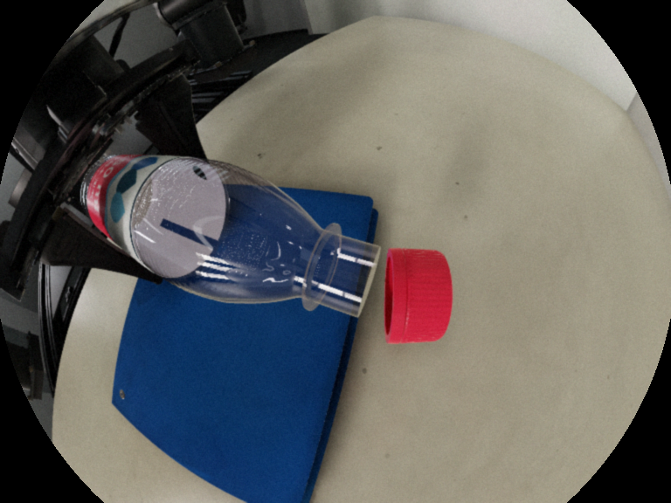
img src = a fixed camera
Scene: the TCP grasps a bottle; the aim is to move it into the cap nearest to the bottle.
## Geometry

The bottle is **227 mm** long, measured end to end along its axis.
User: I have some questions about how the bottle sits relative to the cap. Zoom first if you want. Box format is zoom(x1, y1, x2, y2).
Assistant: zoom(90, 100, 420, 430)
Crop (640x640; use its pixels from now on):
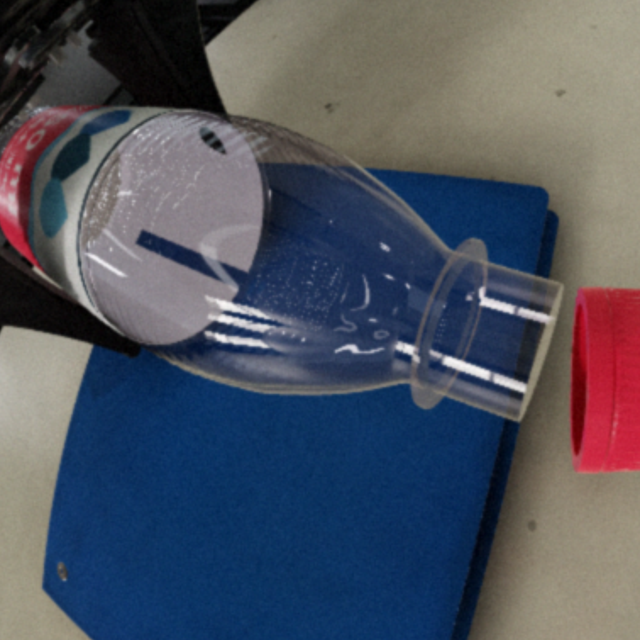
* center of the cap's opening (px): (578, 379)
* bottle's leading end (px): (542, 353)
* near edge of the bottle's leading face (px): (538, 349)
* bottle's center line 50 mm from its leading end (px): (308, 275)
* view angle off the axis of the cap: 84.4°
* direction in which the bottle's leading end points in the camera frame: [0.93, 0.28, -0.24]
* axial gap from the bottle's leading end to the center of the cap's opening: 6.2 mm
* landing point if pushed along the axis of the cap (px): (577, 354)
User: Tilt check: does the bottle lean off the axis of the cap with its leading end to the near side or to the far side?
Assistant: near side
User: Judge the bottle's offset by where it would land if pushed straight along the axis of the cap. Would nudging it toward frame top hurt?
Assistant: Yes
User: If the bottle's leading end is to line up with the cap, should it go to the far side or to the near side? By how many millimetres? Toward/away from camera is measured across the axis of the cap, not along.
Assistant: Can't tell exactly from this view: somewhere between 9.0 mm to the near side and 3.0 mm to the far side. A closer look or another angle would help.
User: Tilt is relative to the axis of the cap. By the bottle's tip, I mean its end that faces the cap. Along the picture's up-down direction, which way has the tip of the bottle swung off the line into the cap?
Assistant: Downward
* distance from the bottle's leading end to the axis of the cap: 4.7 mm
